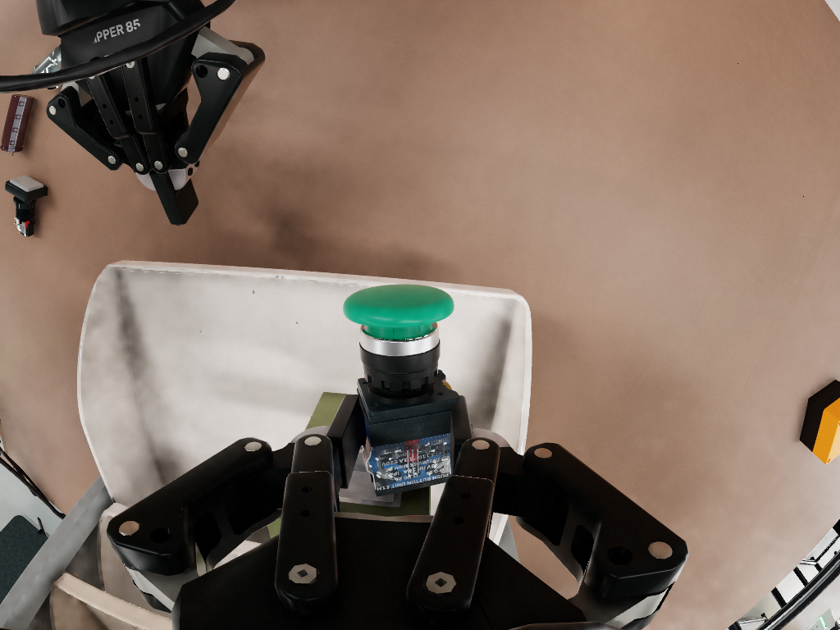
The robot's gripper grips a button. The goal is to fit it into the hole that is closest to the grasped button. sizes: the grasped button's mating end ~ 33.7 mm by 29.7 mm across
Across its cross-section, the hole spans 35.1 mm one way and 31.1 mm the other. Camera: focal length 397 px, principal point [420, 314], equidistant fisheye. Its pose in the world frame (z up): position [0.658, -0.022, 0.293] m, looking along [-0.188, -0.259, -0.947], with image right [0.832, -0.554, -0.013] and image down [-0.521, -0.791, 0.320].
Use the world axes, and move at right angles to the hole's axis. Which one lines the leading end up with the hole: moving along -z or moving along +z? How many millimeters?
+z, 0.5 mm
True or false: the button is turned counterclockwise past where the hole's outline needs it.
True
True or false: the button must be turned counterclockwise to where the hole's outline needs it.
False
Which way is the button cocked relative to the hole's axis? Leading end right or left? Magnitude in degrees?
right, 5 degrees
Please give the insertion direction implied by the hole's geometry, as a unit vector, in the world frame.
[-0.61, -0.79, 0.00]
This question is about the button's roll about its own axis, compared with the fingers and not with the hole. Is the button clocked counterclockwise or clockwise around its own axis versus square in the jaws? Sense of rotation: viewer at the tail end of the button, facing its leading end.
counterclockwise
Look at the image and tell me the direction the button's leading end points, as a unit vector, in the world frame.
[-0.54, -0.84, 0.02]
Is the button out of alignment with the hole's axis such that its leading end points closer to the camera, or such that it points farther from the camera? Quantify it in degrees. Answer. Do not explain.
closer, 1 degree
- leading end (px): [405, 468]
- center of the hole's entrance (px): [356, 474]
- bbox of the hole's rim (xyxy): [310, 448, 398, 502]
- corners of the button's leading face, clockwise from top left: [363, 455], [429, 443], [451, 481], [376, 497]
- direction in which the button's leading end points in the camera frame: [0.02, 0.95, 0.30]
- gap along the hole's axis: 5.4 mm
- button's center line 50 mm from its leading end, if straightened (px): [412, 367]
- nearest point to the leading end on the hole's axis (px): [356, 465]
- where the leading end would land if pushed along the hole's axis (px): [404, 477]
